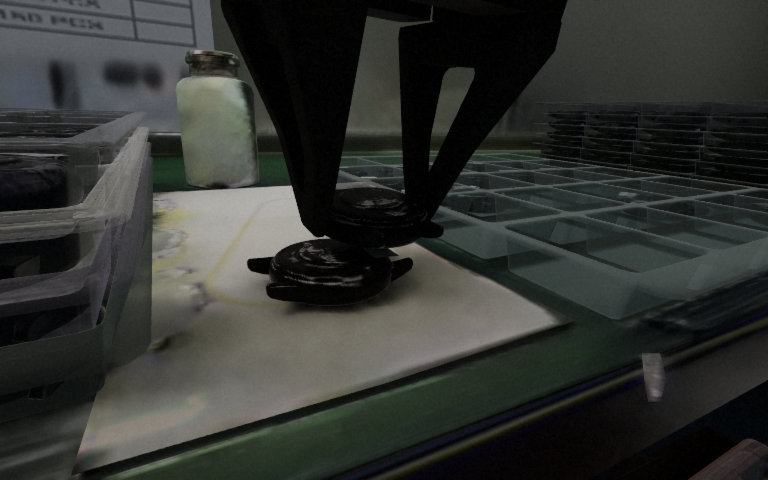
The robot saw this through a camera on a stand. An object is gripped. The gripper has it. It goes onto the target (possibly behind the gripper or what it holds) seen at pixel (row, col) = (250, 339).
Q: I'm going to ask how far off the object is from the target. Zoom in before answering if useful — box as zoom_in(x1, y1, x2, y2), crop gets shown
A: zoom_in(200, 120, 470, 390)
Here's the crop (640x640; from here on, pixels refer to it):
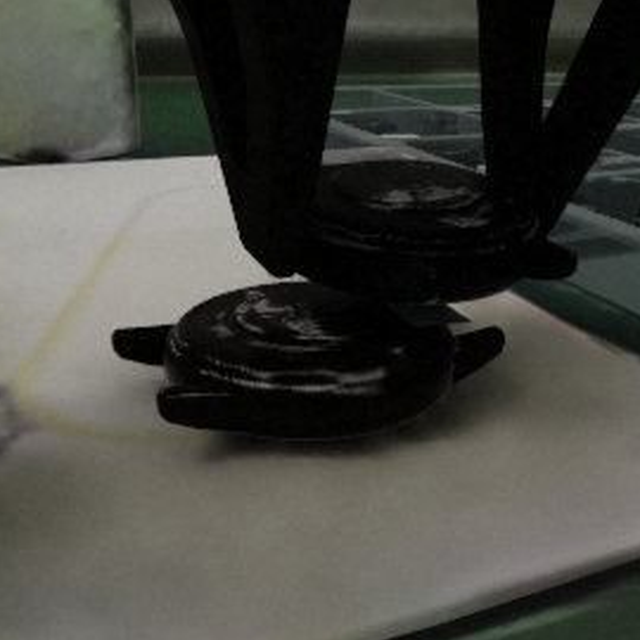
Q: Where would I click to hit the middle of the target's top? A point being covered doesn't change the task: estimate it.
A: [330, 310]
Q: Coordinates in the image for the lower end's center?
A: [401, 253]
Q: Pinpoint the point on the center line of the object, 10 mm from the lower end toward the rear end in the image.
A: [406, 196]
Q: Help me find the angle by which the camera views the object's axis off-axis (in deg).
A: 68°
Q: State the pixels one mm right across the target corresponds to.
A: 6.4
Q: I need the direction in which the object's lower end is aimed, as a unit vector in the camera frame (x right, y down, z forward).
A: [-0.11, 0.91, 0.40]
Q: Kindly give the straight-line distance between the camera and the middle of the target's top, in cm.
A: 14.6 cm
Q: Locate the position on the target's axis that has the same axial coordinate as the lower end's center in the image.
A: [330, 271]
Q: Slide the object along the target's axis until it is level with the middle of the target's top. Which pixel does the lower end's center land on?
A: [400, 289]
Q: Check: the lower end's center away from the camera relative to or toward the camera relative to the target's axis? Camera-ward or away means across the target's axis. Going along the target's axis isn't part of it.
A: Away
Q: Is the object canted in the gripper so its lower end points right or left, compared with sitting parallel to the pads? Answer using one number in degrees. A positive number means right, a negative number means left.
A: 0
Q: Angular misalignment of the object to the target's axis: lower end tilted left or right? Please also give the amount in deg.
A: Left, 4°
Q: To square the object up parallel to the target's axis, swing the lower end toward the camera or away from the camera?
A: Toward
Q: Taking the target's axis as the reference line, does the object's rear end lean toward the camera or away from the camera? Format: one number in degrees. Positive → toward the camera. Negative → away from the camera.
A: +6
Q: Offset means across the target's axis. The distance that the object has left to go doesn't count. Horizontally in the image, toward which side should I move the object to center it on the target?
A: The left.
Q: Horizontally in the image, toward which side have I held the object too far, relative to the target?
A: The right.
